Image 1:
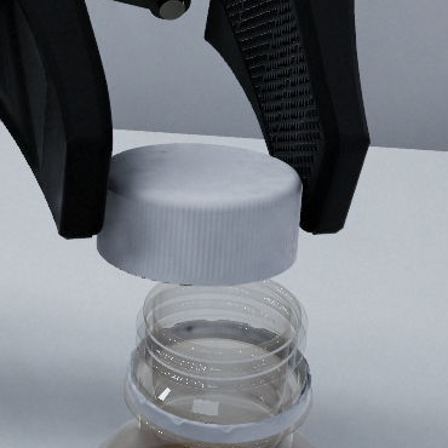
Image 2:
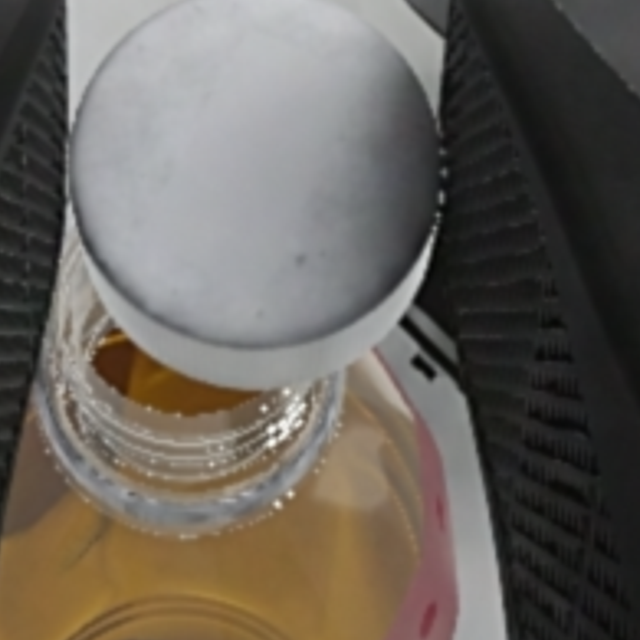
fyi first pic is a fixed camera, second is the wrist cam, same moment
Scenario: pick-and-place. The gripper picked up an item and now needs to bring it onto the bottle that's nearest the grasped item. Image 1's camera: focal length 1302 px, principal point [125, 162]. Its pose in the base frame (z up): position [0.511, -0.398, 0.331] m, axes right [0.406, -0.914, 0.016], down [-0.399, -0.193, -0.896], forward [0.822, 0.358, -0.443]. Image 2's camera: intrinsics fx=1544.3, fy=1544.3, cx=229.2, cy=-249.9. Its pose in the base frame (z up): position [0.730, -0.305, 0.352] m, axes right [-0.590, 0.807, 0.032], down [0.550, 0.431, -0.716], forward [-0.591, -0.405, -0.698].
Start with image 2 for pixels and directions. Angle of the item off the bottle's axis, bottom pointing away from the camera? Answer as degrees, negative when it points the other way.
9
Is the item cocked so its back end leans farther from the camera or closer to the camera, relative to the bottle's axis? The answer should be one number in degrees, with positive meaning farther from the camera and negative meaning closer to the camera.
-9
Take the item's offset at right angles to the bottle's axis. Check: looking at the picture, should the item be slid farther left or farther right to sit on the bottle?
Farther left
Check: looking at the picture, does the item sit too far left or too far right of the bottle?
Too far right
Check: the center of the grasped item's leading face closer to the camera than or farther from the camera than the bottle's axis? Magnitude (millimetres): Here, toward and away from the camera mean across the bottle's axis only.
2.4 mm farther
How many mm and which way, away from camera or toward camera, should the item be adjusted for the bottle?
2.4 mm toward the camera.
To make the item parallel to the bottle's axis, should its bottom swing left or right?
Left
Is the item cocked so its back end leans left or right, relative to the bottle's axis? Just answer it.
Left
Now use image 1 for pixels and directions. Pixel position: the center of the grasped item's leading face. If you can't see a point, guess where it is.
[196, 249]
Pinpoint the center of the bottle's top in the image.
[223, 306]
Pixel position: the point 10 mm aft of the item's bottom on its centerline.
[199, 186]
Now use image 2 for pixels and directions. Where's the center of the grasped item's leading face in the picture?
[255, 206]
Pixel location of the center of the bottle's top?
[188, 295]
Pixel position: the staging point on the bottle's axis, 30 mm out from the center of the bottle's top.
[193, 111]
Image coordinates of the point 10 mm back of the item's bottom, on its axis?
[254, 161]
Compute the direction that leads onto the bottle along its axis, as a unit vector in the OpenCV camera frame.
[-0.03, 0.72, 0.70]
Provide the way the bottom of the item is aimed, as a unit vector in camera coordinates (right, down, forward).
[0.02, 0.60, 0.80]
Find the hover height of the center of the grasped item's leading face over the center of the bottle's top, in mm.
12.2
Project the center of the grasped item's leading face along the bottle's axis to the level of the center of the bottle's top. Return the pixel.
[249, 274]
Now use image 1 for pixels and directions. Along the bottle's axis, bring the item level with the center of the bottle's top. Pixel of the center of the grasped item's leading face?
[192, 317]
